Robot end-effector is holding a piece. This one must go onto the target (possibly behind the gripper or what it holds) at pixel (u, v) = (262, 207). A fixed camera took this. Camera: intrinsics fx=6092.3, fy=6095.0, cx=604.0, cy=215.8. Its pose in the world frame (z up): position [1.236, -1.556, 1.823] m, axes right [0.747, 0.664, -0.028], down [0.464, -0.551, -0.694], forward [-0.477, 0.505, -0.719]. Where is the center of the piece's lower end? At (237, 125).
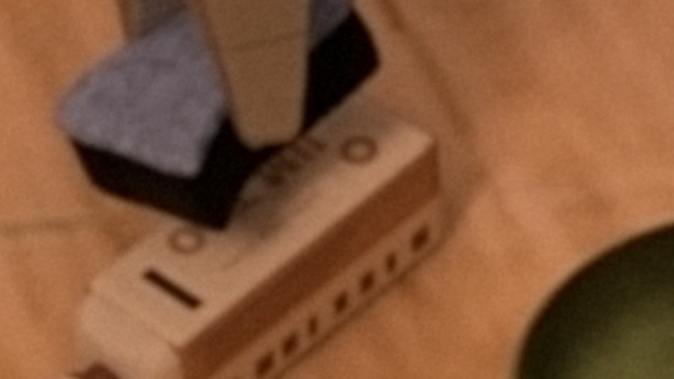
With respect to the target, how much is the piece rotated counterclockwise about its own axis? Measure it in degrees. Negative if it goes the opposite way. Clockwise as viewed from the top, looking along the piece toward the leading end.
1
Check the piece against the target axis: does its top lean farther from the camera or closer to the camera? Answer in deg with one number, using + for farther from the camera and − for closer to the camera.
3
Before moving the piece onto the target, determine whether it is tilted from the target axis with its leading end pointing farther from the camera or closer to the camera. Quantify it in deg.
3° closer
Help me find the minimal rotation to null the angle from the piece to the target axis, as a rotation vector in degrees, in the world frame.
[-10, 13, 0]
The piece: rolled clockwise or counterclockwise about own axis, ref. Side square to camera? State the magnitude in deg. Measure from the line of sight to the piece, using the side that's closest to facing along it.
28° counterclockwise
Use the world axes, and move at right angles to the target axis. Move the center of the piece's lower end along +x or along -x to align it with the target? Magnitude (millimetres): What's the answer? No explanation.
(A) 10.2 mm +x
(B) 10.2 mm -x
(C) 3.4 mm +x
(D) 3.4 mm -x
A
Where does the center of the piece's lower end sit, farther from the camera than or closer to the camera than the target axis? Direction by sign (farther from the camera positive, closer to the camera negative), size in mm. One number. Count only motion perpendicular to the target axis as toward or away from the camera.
7.6
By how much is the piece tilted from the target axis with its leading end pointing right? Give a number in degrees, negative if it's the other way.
16
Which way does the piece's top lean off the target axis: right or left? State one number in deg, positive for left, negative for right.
16
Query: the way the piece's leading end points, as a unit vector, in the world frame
[0.22, 0.18, -0.96]
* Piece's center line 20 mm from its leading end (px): (219, 91)
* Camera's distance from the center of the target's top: 246.0 cm
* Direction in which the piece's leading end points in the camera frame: [0.31, 0.67, 0.68]
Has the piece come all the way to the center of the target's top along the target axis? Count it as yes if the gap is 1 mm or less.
No
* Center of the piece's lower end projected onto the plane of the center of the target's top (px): (244, 195)
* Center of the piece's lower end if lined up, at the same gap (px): (255, 137)
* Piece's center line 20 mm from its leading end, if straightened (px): (233, 89)
